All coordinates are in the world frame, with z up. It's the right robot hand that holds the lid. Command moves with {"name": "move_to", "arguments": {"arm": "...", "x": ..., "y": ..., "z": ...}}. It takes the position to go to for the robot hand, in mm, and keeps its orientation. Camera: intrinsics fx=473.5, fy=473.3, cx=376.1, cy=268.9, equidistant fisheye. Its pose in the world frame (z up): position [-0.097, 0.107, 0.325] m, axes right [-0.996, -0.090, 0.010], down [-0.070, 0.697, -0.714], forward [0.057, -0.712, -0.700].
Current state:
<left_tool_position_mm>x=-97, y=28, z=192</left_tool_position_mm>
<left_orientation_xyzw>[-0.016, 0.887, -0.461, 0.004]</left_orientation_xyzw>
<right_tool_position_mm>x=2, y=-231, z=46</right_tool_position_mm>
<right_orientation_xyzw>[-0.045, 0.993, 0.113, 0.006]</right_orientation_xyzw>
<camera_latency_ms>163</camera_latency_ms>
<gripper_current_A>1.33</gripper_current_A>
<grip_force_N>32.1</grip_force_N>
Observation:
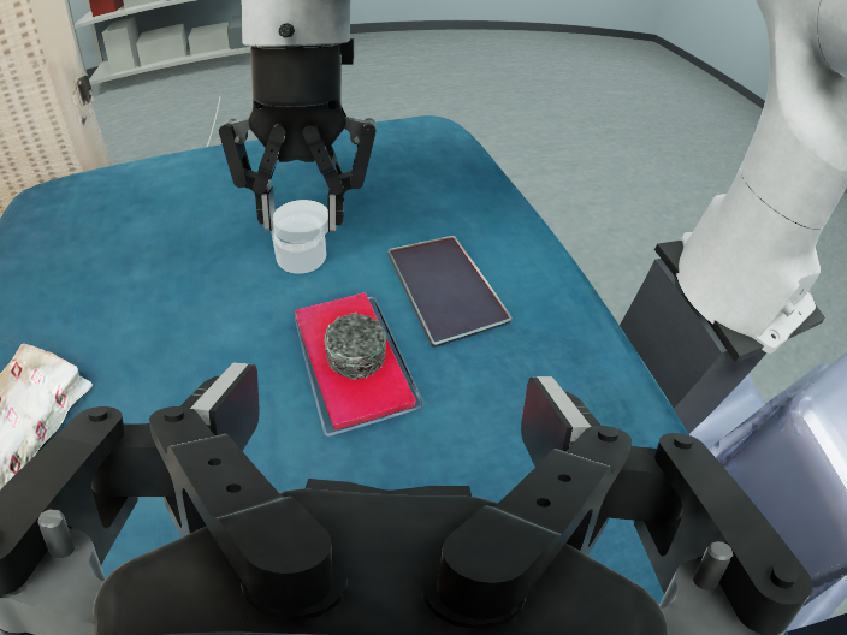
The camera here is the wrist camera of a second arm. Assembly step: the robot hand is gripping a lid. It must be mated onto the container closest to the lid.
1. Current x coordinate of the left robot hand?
-97 mm
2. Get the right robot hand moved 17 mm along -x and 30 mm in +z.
{"name": "move_to", "arguments": {"arm": "right", "x": -15, "y": -231, "z": 76}}
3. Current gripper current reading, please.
1.33 A
